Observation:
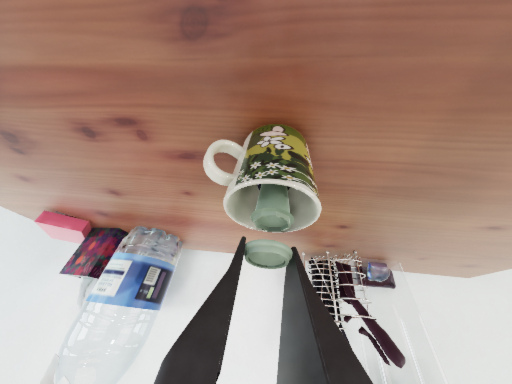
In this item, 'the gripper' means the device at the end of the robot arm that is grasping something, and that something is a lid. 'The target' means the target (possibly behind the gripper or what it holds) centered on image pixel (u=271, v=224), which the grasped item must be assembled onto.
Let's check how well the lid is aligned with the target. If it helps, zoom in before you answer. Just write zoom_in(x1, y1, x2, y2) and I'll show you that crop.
zoom_in(210, 190, 310, 290)
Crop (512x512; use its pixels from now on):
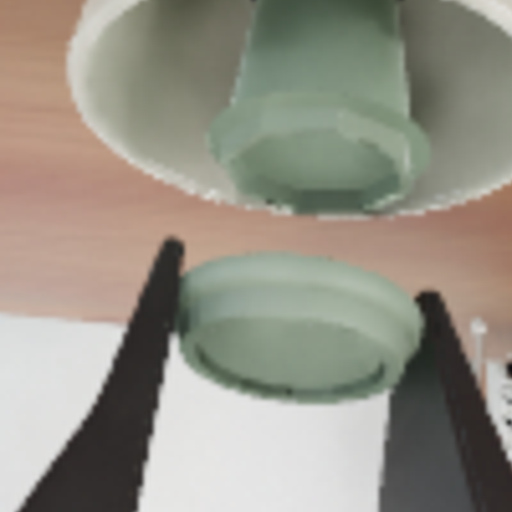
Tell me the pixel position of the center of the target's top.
[315, 175]
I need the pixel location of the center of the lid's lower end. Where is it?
[292, 313]
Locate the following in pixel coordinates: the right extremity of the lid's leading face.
[421, 325]
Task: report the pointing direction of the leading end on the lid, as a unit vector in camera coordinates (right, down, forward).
[0.11, -0.73, 0.68]
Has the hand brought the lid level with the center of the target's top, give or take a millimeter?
no
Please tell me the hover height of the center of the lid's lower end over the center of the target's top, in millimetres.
21.5
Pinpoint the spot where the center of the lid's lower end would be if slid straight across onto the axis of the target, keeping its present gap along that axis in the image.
[306, 313]
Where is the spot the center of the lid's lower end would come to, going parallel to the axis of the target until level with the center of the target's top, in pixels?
[302, 176]
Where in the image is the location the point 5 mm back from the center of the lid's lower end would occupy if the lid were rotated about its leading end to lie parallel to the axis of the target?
[290, 349]
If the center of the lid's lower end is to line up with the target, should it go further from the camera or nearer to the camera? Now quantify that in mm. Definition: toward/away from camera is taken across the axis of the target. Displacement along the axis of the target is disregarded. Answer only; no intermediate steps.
0.7 mm nearer
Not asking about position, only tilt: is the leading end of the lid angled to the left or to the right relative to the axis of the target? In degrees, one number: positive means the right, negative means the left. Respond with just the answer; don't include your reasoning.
0
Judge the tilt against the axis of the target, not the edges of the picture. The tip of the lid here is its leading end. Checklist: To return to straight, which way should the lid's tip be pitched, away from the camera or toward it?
The tip should be pitched 6° toward the camera.
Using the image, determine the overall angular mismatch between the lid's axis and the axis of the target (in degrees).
6
